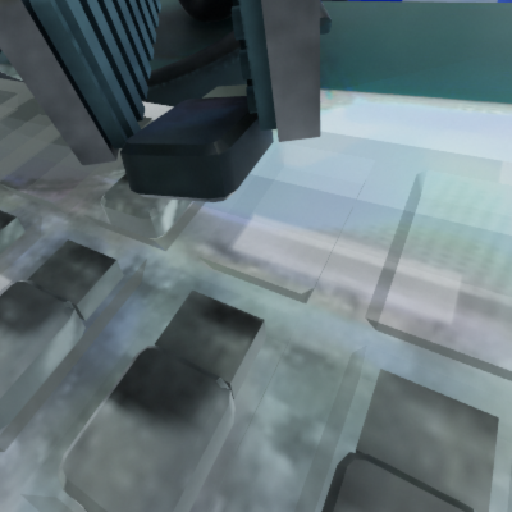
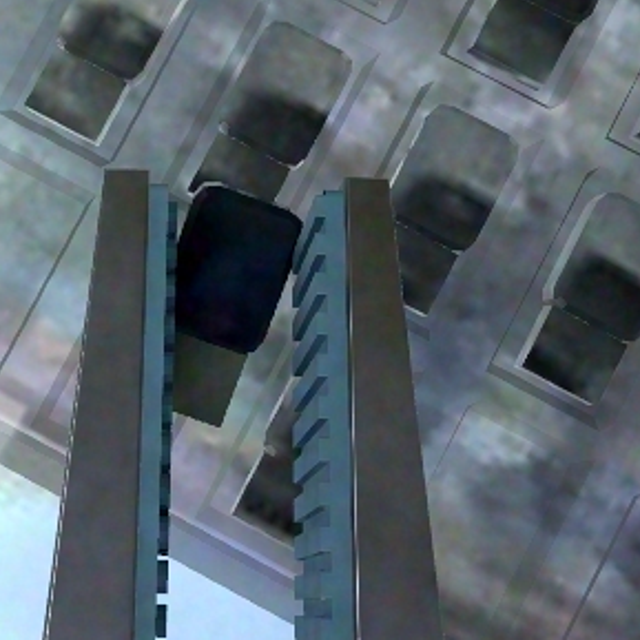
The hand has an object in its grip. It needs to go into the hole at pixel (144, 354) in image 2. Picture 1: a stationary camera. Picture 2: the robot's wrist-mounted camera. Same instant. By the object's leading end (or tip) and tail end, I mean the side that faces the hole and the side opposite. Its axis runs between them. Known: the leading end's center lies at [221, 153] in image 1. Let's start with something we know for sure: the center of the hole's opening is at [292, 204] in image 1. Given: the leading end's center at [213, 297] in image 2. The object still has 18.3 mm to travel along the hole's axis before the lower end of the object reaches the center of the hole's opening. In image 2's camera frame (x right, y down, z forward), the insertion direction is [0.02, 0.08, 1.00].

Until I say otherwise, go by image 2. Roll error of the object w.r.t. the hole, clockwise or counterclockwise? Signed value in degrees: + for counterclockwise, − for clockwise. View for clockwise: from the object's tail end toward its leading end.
8
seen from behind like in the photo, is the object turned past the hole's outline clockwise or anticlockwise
anticlockwise
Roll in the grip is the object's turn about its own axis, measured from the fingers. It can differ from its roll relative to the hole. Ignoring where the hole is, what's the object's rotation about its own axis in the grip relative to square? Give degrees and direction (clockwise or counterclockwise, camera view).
18° clockwise
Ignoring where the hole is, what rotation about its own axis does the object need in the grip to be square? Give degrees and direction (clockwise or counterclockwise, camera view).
18° counterclockwise
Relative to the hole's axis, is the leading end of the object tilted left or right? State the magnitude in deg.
left, 2 deg
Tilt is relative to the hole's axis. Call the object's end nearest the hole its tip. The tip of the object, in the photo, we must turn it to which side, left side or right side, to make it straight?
right
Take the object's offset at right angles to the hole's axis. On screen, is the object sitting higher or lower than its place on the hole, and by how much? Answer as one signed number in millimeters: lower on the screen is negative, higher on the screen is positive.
+8 mm
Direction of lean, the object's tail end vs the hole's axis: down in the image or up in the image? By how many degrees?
down, 13 deg
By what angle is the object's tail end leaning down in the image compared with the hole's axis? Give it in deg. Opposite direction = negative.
13
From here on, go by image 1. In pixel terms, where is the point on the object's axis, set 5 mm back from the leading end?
[216, 120]
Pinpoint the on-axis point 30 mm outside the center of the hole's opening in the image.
[285, 43]
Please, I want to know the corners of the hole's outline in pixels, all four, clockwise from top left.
[280, 142], [375, 160], [310, 297], [196, 255]
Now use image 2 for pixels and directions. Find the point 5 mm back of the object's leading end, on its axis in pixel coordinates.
[214, 305]
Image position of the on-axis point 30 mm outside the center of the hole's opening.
[128, 360]
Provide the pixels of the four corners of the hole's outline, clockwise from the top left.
[141, 219], [259, 281], [147, 492], [29, 427]
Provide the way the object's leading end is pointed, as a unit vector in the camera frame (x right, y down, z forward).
[-0.01, -0.15, 0.99]
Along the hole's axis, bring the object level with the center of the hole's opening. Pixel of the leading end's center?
[214, 301]
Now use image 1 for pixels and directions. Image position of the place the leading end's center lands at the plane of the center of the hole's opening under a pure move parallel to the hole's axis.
[235, 240]
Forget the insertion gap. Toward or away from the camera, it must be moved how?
Away from the camera
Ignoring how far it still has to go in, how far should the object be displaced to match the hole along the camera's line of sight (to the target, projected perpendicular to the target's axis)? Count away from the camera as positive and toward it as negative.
+8 mm
